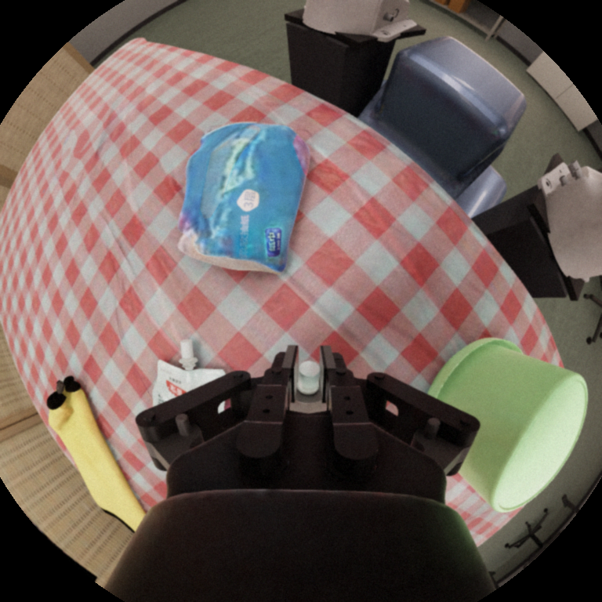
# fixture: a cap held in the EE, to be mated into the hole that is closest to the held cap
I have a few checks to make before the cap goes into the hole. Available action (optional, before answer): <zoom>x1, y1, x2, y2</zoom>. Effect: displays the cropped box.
<zoom>260, 340, 360, 440</zoom>
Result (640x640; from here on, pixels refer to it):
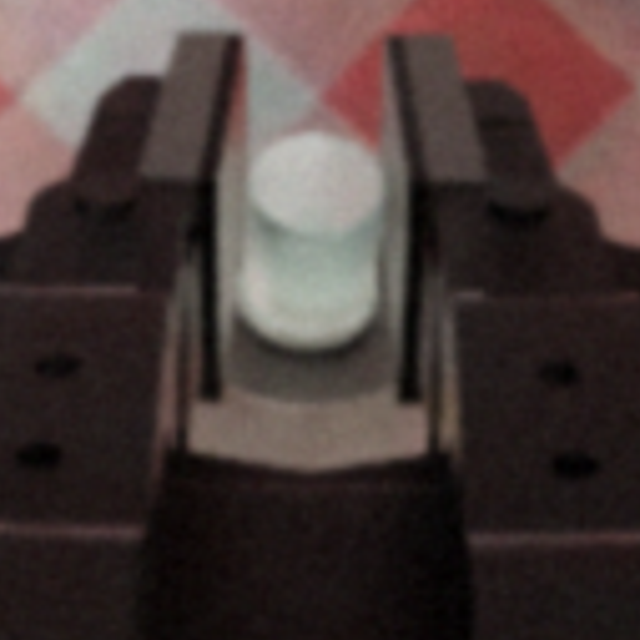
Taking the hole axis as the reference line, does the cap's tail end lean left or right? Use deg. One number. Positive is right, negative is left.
+1
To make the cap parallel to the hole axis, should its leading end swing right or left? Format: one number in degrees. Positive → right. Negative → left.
+1
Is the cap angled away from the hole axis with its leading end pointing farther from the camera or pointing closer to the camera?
Farther
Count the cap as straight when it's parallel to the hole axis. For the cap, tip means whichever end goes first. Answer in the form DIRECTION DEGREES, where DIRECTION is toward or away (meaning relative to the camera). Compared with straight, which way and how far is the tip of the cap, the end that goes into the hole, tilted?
away 7
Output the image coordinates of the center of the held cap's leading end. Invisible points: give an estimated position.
(307, 295)
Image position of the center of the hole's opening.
(309, 305)
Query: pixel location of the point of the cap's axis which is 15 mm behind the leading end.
(314, 205)
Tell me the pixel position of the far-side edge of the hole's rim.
(311, 255)
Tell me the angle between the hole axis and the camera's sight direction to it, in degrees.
44°
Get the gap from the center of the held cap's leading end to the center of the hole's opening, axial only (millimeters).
1.0 mm
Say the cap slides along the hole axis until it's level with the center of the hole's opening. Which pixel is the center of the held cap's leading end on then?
(307, 301)
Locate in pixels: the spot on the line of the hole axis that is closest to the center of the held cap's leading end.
(310, 299)
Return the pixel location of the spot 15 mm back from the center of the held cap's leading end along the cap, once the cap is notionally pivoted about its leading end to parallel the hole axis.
(311, 192)
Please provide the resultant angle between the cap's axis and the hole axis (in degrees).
7°
